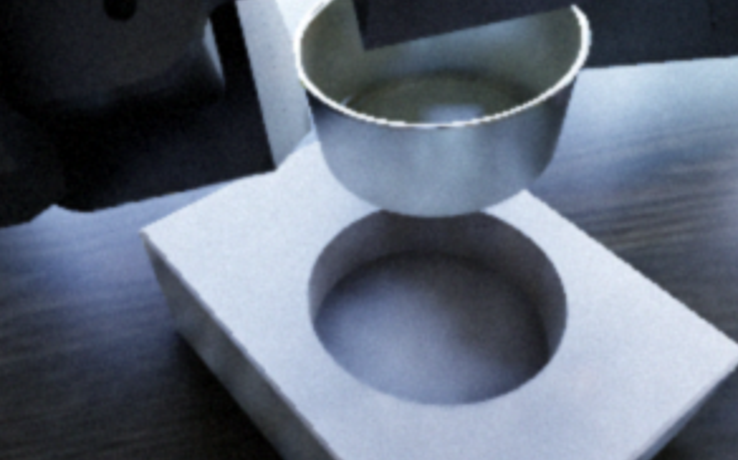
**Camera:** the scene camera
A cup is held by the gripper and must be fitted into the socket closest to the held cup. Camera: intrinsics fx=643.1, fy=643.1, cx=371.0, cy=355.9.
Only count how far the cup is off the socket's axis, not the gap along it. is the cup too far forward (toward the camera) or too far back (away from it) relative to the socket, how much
too far back, 35 mm

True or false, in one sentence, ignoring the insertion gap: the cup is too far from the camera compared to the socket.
True, it is too far from the camera.

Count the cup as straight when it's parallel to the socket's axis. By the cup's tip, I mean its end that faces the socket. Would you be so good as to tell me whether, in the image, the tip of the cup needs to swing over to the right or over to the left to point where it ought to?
It needs to swing 6° over to the left.

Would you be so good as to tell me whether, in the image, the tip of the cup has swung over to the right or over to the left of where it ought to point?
It has swung 6° over to the right.
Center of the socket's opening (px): [436, 292]
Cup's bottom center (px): [437, 138]
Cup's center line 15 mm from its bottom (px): [437, 80]
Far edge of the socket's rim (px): [448, 203]
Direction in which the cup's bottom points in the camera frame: [0.09, 0.55, 0.83]
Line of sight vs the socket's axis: 40°
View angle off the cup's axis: 52°
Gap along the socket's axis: 14 mm
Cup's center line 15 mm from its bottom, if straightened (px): [444, 80]
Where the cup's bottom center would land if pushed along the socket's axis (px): [431, 184]
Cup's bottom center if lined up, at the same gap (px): [443, 249]
